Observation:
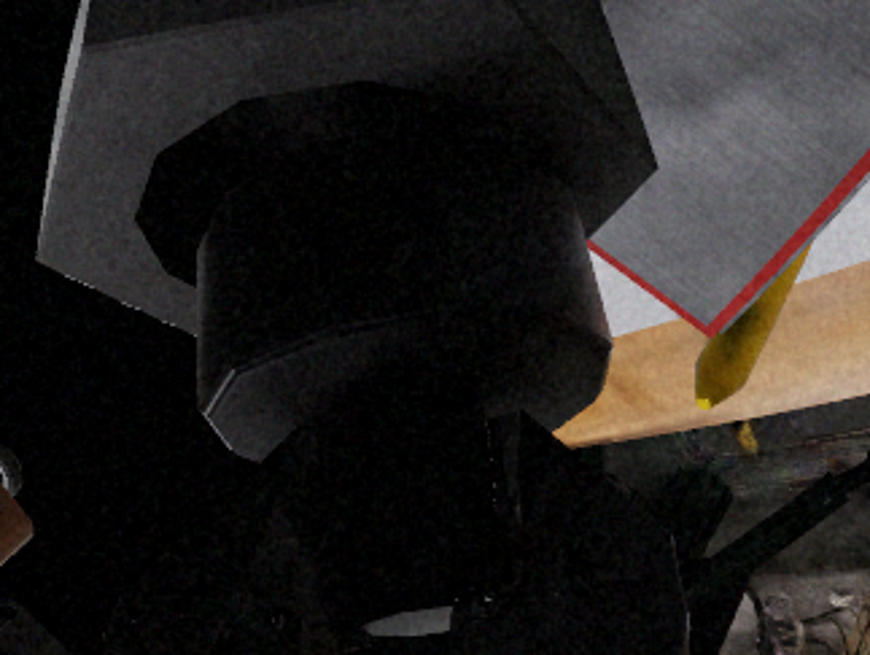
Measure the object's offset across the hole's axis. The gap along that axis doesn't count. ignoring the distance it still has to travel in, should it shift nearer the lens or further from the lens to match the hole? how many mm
nearer the lens, 4 mm

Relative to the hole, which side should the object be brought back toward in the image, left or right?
Left
